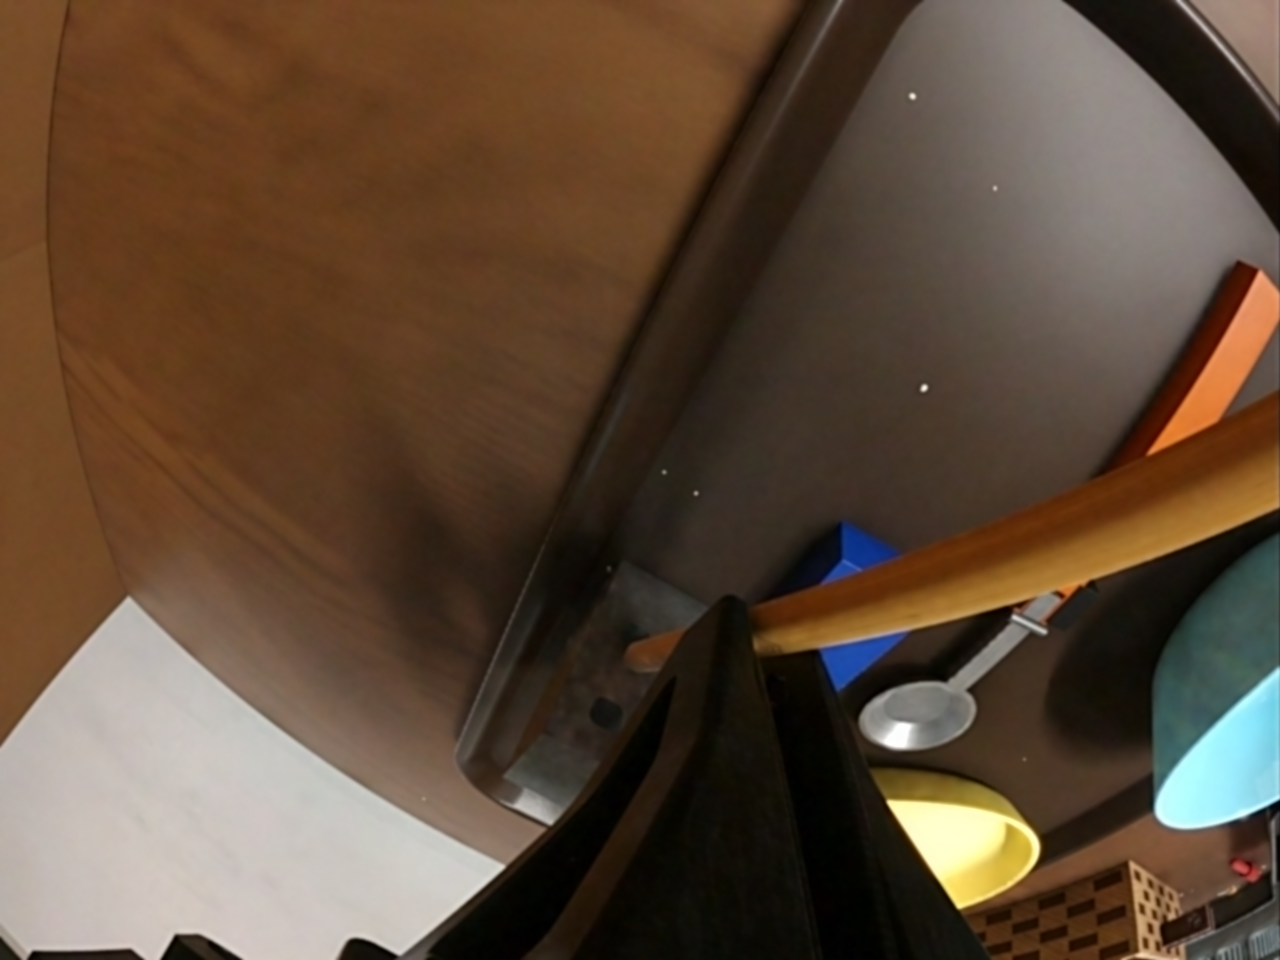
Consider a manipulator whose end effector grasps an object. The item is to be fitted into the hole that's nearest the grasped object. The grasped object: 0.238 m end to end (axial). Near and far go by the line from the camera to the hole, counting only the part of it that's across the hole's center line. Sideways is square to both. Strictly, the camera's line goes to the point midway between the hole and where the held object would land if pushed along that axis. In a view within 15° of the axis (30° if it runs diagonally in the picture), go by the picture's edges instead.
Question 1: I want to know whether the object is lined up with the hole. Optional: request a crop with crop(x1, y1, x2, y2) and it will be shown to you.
crop(550, 540, 740, 730)
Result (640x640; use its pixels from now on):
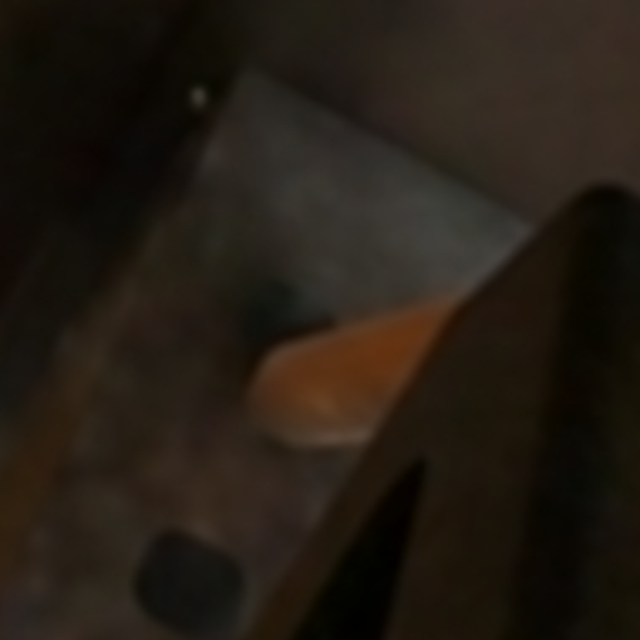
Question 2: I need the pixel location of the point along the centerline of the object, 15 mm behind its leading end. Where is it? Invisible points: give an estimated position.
(354, 384)
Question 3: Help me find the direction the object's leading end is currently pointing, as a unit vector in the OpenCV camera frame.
[-0.29, 0.35, 0.89]
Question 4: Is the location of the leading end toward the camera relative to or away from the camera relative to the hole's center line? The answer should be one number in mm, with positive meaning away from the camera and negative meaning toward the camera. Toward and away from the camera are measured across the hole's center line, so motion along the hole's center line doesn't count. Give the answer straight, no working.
-7.0
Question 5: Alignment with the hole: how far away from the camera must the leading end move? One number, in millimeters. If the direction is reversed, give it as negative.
7.0
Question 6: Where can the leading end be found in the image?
(291, 397)
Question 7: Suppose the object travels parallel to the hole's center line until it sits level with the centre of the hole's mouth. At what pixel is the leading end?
(279, 410)
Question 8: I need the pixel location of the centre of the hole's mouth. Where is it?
(288, 327)
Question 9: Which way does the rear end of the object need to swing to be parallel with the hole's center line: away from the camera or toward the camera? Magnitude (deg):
away, 25°
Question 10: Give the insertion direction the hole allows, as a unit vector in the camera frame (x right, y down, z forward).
[-0.43, 0.68, 0.60]
